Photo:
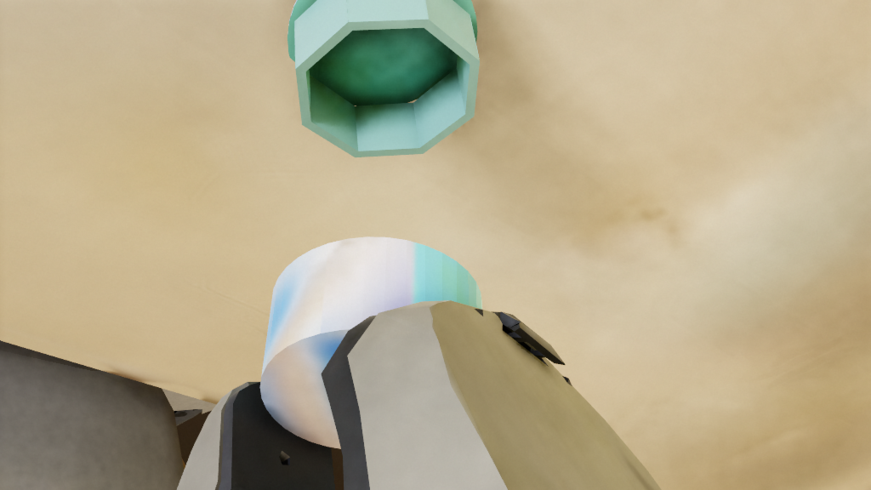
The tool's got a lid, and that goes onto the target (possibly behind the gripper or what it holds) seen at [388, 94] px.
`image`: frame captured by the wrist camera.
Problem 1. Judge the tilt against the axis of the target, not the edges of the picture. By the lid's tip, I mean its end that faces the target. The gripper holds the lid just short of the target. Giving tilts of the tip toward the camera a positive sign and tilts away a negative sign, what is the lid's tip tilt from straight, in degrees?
+1.6°

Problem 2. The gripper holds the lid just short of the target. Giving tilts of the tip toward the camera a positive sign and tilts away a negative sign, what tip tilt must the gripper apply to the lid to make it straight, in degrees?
-1.6°

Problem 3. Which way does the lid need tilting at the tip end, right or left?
Left

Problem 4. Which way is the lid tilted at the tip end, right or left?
Right

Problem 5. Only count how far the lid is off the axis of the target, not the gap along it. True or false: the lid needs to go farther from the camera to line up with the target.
False

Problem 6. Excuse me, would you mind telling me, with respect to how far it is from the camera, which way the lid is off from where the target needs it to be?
Too far from the camera

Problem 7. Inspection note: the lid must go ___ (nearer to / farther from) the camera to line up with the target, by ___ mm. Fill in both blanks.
Nearer to, 15 mm

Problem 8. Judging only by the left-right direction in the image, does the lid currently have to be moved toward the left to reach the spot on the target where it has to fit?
No

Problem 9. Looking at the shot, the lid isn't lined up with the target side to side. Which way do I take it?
Right
